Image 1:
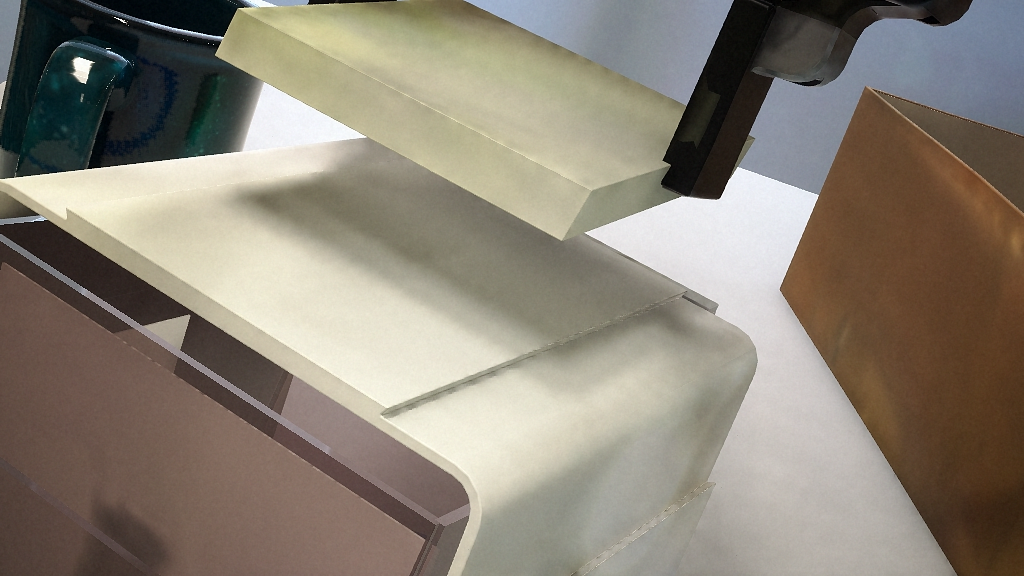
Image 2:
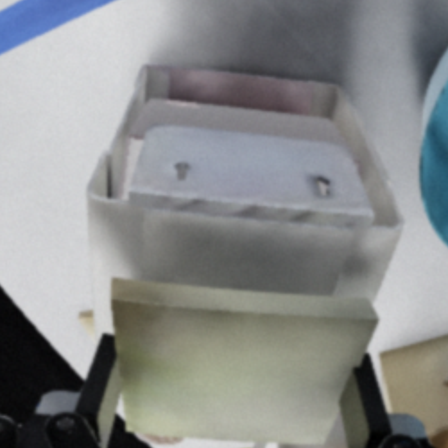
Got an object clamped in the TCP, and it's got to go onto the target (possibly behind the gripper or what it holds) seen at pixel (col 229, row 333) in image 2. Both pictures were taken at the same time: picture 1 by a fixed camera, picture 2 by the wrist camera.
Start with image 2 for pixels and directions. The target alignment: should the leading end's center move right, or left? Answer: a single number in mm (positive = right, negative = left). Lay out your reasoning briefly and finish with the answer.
Leading end at [231, 366], target at [229, 333]
Gap along the axis ≈ 26.5 mm
Pushed straight on, it lands at [232, 311]
Its miss has a component of 2.5 px right
Scale that way ≈ 2.57 px/mm
Offset = 2.5 / 2.57 = 1.0 mm
=> -1.0
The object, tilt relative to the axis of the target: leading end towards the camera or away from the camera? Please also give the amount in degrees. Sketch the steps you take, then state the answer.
If it were straight, the object would be seen about 54° from end-on
It's seen about 55° from end-on
Its tail end leans 55 - 54 = 1° away from the camera, so its leading end points towards the camera
=> Towards, 1°
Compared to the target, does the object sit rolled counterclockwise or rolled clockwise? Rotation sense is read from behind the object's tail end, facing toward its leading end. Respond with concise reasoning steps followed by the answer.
Across its leading end, its midline runs from [119, 357] to [341, 369]
Matched to the target, that would run from [119, 355] to [340, 372]
So it's rolled about 2° counterclockwise
=> Counterclockwise
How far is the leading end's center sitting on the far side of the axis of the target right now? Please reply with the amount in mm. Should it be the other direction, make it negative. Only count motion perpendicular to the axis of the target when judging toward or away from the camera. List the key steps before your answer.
Image 2: leading end at [231, 366], target at [229, 333]
Image 1: leading end at [490, 121], target at [414, 251]
Let g be the gap along the axis, d the offset away from image 2's camera, and s the offset to the right in image 2
s ≈ 1.0 mm
In image 2 it looks 11.9 mm out along the axis: 0.77 g + 0.64 d = 11.9
In image 1 it looks 28.9 mm out along the axis: 0.94 g - 0.33 d - 0.13 s = 28.9
Solving: g = 26.3 mm, d = -13.1 mm
=> -13.1
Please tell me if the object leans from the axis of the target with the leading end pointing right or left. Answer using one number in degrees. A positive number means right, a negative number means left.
0
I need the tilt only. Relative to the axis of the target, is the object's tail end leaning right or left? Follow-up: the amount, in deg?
0°
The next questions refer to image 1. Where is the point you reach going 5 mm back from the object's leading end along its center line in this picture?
[497, 97]
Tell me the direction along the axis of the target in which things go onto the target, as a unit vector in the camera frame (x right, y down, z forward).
[-0.32, 0.88, 0.36]
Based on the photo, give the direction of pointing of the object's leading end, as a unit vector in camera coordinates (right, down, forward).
[-0.31, 0.87, 0.37]
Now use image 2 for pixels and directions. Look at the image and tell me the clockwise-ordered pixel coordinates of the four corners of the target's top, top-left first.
[140, 209], [356, 230], [289, 412], [138, 400]
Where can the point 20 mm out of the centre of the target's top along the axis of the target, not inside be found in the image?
[229, 373]
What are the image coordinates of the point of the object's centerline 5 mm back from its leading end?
[231, 378]
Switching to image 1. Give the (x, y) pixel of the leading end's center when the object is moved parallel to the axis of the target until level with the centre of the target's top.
[448, 241]
